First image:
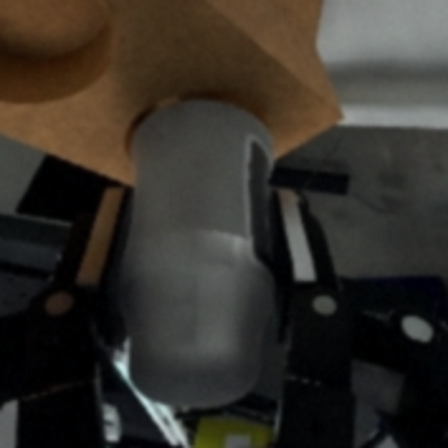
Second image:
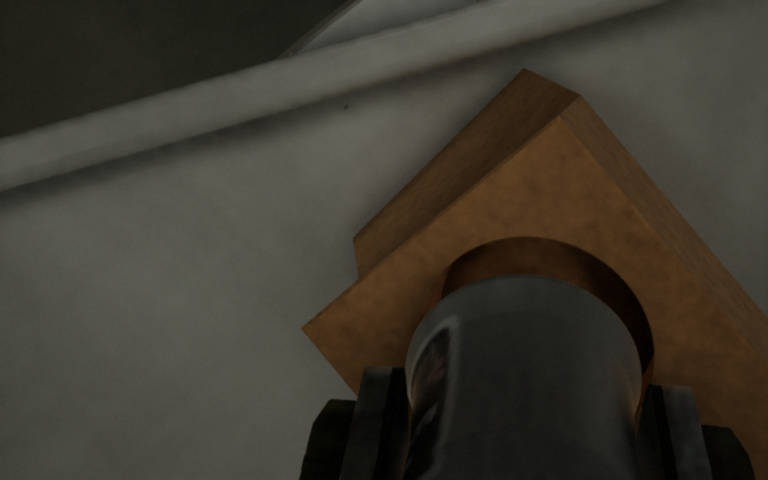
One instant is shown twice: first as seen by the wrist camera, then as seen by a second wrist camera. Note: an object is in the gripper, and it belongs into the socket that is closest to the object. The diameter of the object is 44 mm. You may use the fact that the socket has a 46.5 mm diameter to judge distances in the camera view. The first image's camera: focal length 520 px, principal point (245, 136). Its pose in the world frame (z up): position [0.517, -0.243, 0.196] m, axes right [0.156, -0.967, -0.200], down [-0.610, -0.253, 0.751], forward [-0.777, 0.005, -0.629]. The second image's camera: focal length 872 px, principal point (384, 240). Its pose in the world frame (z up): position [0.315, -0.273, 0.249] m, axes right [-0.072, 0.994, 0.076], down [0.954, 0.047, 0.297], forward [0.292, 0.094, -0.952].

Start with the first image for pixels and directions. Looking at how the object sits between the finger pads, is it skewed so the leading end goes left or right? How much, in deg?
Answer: 0.2° right

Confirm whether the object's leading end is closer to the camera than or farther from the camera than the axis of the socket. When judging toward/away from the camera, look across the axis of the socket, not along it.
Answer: Closer

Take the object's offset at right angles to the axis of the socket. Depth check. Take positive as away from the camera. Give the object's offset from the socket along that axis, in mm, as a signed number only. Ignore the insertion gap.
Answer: -2.1

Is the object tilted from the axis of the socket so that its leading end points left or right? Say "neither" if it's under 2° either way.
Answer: Right

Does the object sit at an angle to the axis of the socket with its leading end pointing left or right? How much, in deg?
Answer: 9.3° right

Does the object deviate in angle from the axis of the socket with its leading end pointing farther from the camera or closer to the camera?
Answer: Farther

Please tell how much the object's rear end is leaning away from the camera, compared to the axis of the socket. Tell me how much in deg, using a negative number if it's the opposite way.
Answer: -10.2
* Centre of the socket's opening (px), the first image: (198, 139)
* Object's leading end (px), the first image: (203, 152)
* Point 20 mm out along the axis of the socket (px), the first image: (207, 192)
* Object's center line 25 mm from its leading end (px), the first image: (200, 217)
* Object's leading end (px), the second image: (520, 374)
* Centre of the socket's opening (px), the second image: (530, 350)
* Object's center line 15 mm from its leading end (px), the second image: (520, 422)
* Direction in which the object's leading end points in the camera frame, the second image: [0.14, -0.41, 0.90]
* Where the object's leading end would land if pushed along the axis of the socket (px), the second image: (527, 360)
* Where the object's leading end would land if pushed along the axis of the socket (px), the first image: (200, 134)

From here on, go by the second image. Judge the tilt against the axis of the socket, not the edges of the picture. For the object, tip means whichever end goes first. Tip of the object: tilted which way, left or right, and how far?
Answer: 12.8° to the left

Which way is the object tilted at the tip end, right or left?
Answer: Left
